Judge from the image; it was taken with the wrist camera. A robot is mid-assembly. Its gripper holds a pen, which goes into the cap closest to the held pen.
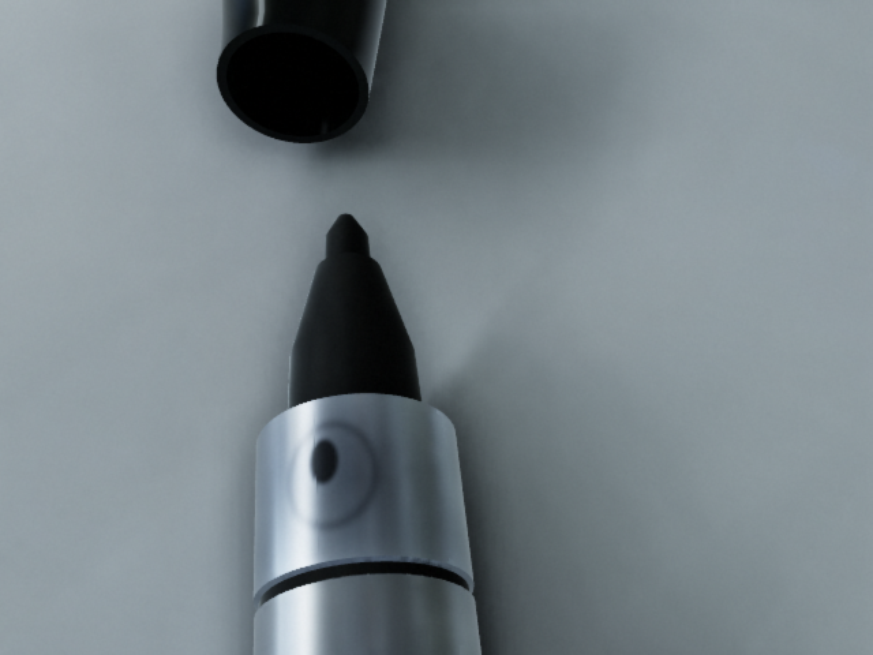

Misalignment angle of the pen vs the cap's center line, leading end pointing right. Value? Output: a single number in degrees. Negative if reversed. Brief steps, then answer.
Leading end at (345, 216)
30 mm back along its center line: (361, 519)
If it were straight, that would be at (309, 519)
The difference has a component of 50.6 px right
At about 13.48 px/mm, that's 50.6 / 13.48 = 3.8 mm
Its back end leans asin(3.8 / 30) = 7° that way, so its leading end points left
=> -7
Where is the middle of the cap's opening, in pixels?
(293, 87)
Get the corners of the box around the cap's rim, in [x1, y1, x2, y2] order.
[226, 31, 359, 136]
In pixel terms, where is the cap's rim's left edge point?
(226, 74)
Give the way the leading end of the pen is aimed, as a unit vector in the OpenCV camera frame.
[-0.10, -0.82, 0.57]
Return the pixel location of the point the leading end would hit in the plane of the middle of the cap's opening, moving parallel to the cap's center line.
(360, 92)
